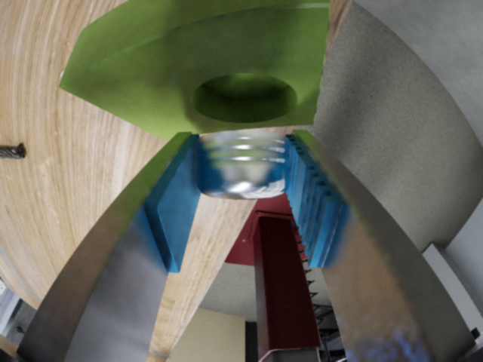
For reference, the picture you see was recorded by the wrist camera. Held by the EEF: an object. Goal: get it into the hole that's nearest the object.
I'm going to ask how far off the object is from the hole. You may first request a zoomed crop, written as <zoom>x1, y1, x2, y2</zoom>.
<zoom>130, 40, 320, 230</zoom>
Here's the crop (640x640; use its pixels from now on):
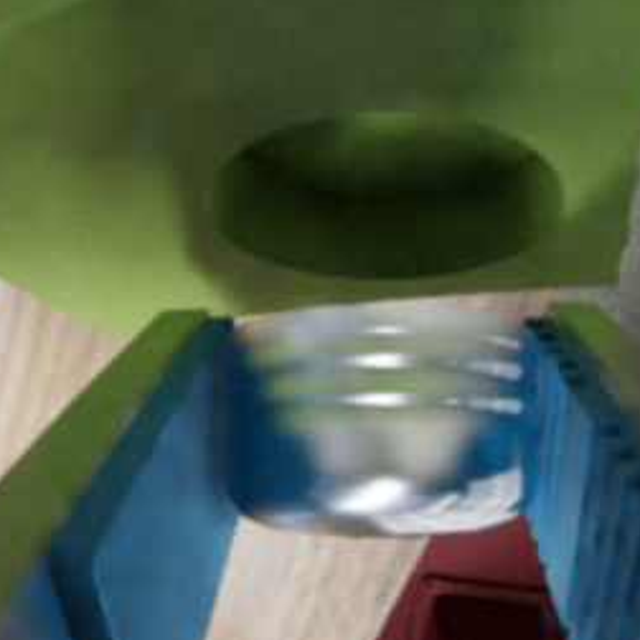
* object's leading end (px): (381, 340)
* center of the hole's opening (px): (385, 213)
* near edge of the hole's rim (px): (385, 111)
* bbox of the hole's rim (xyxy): [206, 111, 564, 279]
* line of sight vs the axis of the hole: 62°
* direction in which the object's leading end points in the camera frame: [0.00, -1.00, 0.01]
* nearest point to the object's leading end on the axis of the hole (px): (387, 324)
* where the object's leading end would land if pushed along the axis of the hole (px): (380, 236)
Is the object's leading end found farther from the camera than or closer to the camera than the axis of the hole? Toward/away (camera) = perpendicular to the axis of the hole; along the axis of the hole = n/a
farther
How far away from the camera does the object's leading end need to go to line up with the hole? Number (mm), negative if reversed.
-5.6
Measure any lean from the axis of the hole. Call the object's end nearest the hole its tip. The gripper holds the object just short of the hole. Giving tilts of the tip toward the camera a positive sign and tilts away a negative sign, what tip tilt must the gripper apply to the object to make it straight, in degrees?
-6°
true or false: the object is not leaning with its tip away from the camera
true
